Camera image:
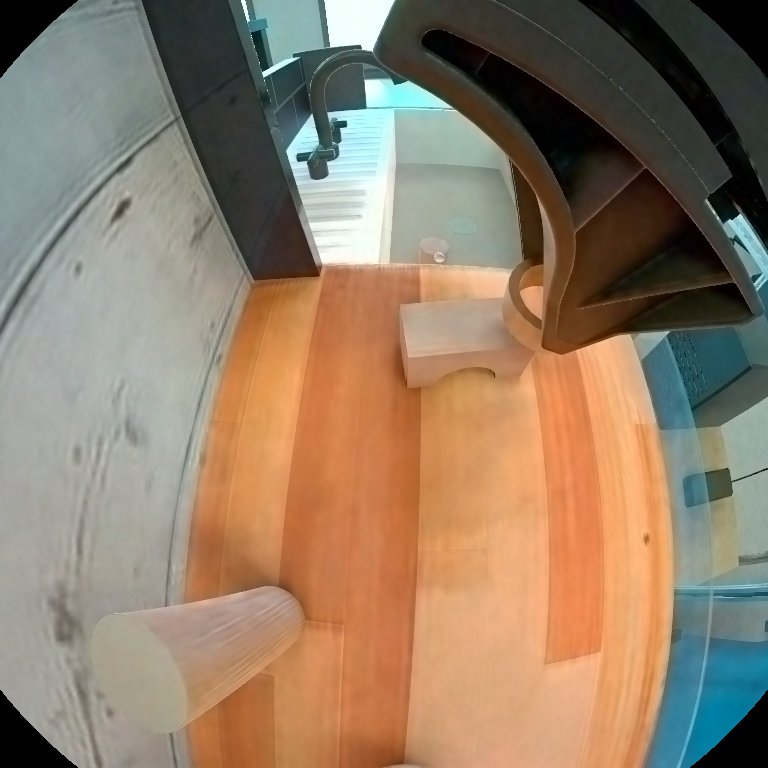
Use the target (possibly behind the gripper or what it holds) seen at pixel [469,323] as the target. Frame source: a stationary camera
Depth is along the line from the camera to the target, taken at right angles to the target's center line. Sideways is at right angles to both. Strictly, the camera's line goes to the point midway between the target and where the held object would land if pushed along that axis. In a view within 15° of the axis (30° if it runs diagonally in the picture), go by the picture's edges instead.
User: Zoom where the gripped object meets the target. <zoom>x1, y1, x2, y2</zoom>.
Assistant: <zoom>320, 140, 720, 540</zoom>
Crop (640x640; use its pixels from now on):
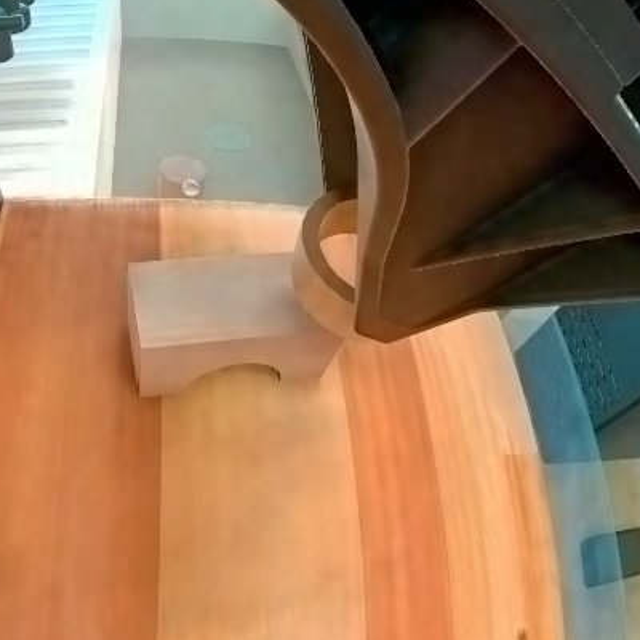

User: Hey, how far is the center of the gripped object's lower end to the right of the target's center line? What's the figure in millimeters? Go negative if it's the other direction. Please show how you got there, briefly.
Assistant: Bottom at [360, 278], target at [239, 293]
Gap along the axis ≈ 11.7 mm
Pushed straight on, it lands at [346, 303]
Its miss has a component of 103.3 px to the right
Scale that way ≈ 3.52 px/mm
Offset = 103.3 / 3.52 = 29.3 mm
=> 29.3

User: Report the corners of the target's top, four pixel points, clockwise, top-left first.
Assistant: [126, 262], [321, 249], [352, 328], [139, 348]

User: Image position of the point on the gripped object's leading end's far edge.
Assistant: [375, 228]

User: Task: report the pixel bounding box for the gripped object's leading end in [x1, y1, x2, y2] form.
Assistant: [290, 221, 425, 343]

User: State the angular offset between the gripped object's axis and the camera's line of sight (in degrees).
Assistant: 39°

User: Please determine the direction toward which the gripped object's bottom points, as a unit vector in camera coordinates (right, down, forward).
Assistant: [0.12, 0.37, 0.92]

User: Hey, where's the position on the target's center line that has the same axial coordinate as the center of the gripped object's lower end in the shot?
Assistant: [246, 266]
